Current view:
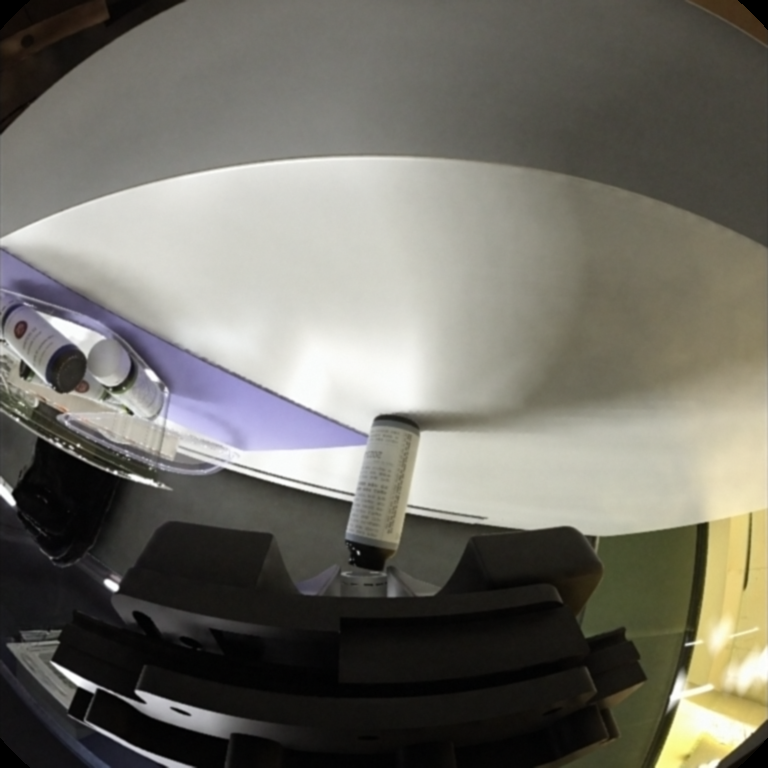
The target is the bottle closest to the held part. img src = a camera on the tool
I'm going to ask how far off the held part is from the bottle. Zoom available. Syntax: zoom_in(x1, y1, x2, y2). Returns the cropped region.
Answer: zoom_in(300, 530, 400, 630)
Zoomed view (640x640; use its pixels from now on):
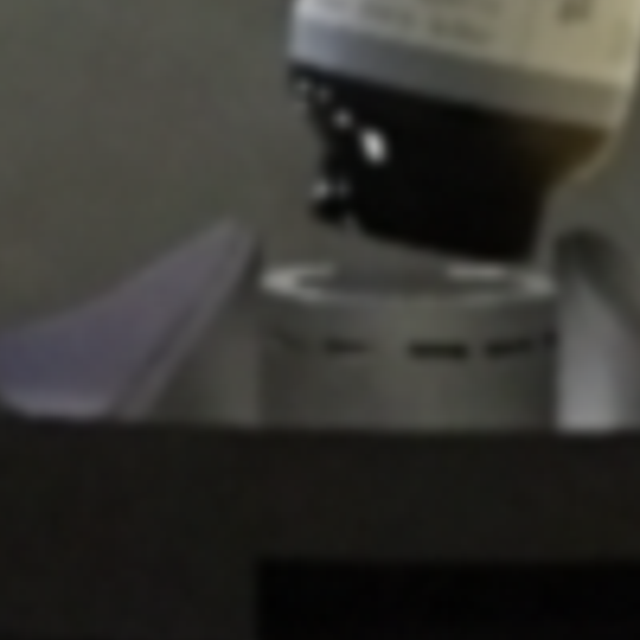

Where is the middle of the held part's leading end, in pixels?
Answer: (409, 283)

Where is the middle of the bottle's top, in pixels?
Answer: (421, 237)

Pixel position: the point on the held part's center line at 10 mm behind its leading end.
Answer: (407, 418)

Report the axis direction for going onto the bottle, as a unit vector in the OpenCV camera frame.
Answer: [0.21, -0.90, 0.39]

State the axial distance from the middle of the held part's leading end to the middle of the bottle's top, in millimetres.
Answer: 3.5 mm

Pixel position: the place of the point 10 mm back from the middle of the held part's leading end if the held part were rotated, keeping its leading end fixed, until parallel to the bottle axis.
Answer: (378, 415)

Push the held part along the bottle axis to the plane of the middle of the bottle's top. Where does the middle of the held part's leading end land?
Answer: (420, 236)

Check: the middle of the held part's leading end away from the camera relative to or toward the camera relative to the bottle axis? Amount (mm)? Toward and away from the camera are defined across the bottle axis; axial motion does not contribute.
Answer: Hard to tell from this view: somewhere between 11.0 mm toward and 8.0 mm away. A closer look or another angle would help.

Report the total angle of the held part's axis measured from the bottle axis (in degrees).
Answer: 11.6 deg
